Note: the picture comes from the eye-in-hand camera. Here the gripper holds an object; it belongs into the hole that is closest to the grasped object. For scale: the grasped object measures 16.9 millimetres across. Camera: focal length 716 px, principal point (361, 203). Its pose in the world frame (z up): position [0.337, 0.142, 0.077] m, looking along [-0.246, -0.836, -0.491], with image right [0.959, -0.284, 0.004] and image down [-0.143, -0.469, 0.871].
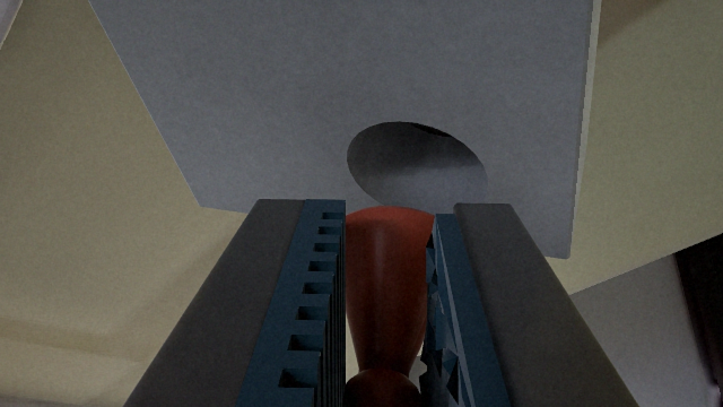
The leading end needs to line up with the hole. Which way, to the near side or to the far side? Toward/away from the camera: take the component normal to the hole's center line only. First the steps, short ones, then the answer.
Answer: Leading end at (395, 241), hole at (415, 173)
Gap along the axis ≈ 9.8 mm
Pushed straight in, it lands at (415, 181)
Its miss has a component of 7.4 px to the far side
Scale that way ≈ 4.78 px/mm
Offset = 7.4 / 4.78 = 1.5 mm
Answer: Near side
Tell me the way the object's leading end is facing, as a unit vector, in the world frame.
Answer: [0.08, -0.10, -0.99]
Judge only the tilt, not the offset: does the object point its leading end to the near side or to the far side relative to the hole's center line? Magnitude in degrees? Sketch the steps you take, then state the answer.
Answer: Leading end at (395, 241)
10 mm back along its center line: (389, 315)
If it were straight, that would be at (373, 310)
The difference has a component of 1.1 px to the far side
At about 4.02 px/mm, that's 1.1 / 4.02 = 0.3 mm
Its tail end leans asin(0.3 / 10) = 2° that way, so its leading end points to the near side
Answer: Near side, 2 degrees
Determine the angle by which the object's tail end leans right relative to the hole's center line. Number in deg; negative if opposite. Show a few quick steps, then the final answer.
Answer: Leading end at (395, 241)
10 mm back along its center line: (389, 315)
If it were straight, that would be at (373, 310)
The difference has a component of 16.8 px right
At about 8.71 px/mm, that's 16.8 / 8.71 = 1.9 mm
Its tail end leans asin(1.9 / 10) = 11° that way, so its leading end points left
Answer: +11
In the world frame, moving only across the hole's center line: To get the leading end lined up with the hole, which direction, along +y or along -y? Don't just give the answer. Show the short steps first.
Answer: Move right ≈ -0.3 mm, along [0.88, -0.37, 0.31]
Move to the far side ≈ -1.6 mm, along [-0.41, -0.91, 0.09]
y: -0.3 × -0.37 + -1.6 × -0.91 = 1.6 mm
Answer: +y
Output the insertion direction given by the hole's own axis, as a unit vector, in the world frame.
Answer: [0.25, -0.20, -0.95]
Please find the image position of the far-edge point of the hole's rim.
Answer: (402, 213)
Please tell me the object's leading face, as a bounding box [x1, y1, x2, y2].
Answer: [327, 202, 464, 274]
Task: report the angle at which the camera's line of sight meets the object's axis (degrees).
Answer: 59 degrees
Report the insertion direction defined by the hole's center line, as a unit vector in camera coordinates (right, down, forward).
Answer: [0.29, -0.77, 0.57]
